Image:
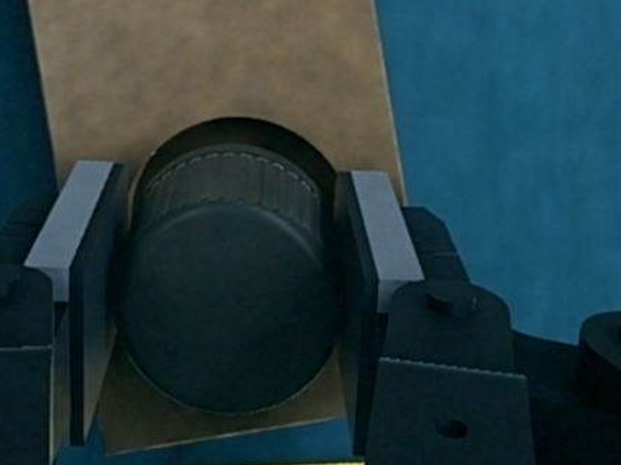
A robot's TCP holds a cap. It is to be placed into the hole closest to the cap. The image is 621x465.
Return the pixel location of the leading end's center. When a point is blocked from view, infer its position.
x=233, y=245

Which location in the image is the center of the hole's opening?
x=238, y=239

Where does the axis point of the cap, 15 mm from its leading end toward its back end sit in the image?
x=228, y=296

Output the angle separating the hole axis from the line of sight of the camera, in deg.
11°

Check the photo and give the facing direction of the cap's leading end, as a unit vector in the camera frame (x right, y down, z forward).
[0.02, -0.27, 0.96]

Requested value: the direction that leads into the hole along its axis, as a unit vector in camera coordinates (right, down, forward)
[0.01, -0.02, 1.00]

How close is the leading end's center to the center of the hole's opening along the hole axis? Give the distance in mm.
Can't tell exactly from nearly end-on: roughly 2 to 19 mm. A side view would settle it.

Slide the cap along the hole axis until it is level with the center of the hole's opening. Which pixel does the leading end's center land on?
x=234, y=237

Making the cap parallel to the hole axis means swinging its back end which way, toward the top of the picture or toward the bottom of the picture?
up

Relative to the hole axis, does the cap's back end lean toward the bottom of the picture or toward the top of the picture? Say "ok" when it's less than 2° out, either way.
down

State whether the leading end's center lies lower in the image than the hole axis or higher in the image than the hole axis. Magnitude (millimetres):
higher, 0.2 mm
